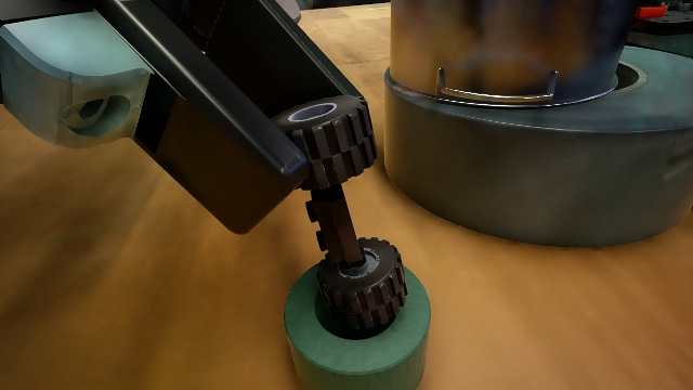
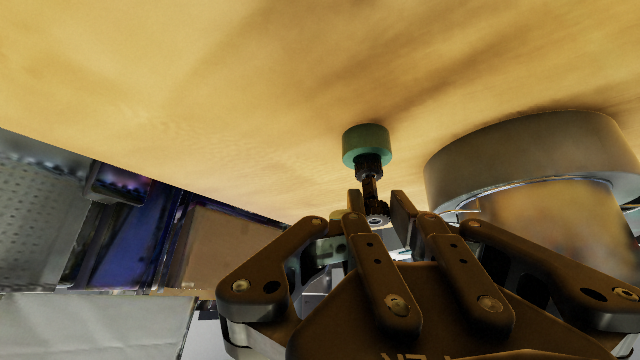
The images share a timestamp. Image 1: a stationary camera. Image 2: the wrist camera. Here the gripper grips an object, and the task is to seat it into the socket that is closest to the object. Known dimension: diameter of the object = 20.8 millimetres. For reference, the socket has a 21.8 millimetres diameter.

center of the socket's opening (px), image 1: (356, 302)
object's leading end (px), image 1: (367, 296)
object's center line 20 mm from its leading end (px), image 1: (348, 233)
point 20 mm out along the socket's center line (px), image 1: (351, 243)
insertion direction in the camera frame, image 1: [0.07, 0.83, 0.55]
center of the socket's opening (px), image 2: (366, 159)
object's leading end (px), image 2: (367, 164)
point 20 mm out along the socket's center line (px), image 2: (368, 183)
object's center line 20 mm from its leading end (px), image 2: (370, 185)
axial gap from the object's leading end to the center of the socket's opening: 2.4 mm
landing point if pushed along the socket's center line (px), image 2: (367, 161)
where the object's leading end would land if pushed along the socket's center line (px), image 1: (367, 302)
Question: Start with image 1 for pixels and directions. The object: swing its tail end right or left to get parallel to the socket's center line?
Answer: right
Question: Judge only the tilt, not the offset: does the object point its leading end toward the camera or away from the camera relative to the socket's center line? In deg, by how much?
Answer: toward, 4.5°
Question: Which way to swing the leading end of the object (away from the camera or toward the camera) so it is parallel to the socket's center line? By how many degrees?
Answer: away, 4.5°
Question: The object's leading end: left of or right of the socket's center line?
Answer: right
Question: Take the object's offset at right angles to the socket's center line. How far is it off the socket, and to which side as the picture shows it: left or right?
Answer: 2.9 mm to the right
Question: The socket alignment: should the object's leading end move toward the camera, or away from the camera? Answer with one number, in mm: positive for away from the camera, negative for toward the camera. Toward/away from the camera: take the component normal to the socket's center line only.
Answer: 0.4
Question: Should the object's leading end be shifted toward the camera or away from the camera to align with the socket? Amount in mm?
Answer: away, 0.4 mm
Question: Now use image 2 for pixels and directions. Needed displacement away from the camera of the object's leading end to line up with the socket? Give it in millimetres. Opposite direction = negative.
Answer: -2.9
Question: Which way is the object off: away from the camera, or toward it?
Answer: away
